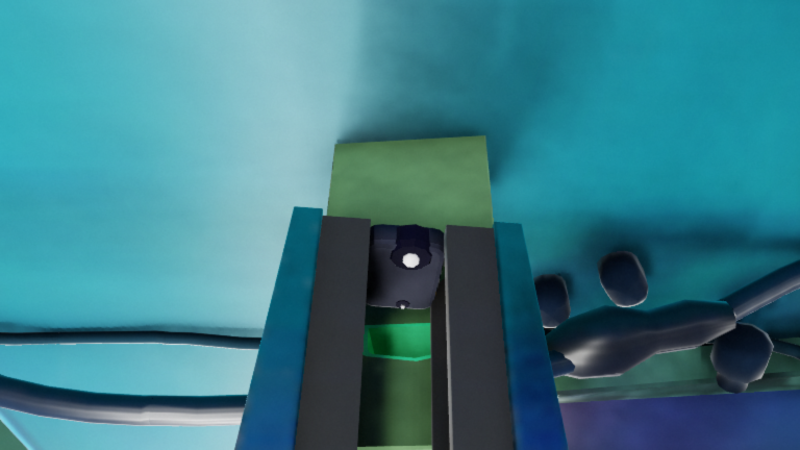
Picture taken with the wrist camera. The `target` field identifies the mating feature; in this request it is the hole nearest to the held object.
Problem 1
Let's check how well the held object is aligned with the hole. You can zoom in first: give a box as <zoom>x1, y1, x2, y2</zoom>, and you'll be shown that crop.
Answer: <zoom>300, 230, 490, 420</zoom>
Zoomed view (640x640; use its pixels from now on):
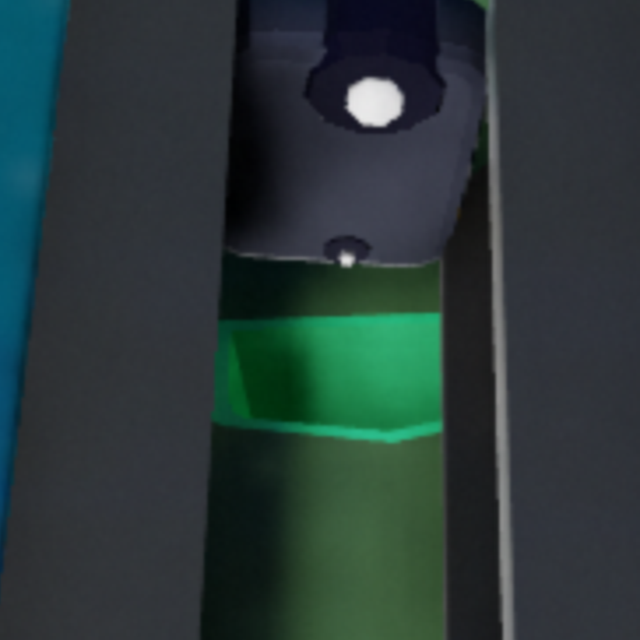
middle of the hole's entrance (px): (366, 377)
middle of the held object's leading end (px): (325, 239)
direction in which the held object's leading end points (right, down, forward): [-0.10, 0.63, 0.77]
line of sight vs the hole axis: 32°
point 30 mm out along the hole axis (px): (309, 10)
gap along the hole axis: 5.4 mm
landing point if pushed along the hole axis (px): (335, 296)
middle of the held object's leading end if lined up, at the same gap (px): (358, 321)
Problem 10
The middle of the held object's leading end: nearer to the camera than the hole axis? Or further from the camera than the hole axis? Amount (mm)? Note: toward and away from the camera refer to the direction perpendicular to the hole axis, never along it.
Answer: 5.4 mm further
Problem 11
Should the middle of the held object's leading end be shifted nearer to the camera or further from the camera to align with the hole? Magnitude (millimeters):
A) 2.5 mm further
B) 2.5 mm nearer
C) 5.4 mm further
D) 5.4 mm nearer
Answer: D
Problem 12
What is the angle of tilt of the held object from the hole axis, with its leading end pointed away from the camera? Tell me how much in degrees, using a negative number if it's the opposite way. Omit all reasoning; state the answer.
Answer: 3
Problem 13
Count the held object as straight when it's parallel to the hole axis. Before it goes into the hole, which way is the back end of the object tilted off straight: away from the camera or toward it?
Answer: The back end is tilted 3° toward the camera.
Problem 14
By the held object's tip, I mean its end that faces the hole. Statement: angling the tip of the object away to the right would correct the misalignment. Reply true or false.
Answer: true
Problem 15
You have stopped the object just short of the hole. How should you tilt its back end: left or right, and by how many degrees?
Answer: Left, 11°
